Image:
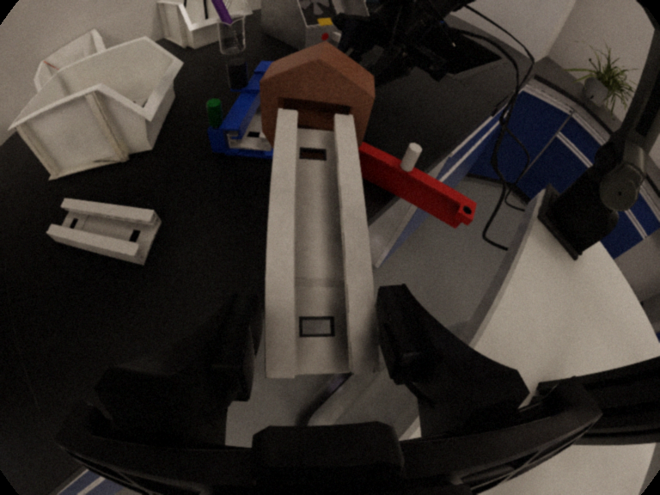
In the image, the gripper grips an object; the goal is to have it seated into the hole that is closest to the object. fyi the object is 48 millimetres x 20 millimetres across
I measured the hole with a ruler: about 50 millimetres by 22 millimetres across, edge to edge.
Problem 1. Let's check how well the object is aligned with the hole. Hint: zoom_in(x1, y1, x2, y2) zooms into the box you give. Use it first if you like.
zoom_in(100, 70, 470, 440)
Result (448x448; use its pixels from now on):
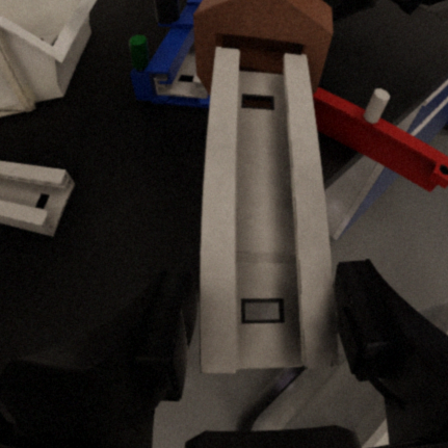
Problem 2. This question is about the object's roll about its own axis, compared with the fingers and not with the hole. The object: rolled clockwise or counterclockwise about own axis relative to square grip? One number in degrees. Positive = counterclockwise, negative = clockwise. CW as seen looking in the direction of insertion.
-8.9
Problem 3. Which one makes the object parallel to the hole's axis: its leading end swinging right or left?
right
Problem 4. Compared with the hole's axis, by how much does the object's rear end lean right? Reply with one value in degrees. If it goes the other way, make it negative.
9.3
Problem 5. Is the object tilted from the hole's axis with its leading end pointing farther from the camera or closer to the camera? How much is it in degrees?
closer, 4.5 degrees
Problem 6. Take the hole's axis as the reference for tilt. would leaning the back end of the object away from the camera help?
no
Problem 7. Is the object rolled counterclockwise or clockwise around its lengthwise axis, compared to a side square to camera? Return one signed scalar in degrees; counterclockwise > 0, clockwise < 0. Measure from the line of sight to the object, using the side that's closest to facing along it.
-8.3
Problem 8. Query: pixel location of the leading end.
x=259, y=62
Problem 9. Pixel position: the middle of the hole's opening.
x=258, y=53
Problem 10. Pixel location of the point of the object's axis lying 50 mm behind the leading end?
x=260, y=135
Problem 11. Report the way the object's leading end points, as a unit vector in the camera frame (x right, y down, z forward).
[-0.04, -0.93, 0.37]
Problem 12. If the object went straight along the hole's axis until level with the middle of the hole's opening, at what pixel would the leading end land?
x=261, y=53
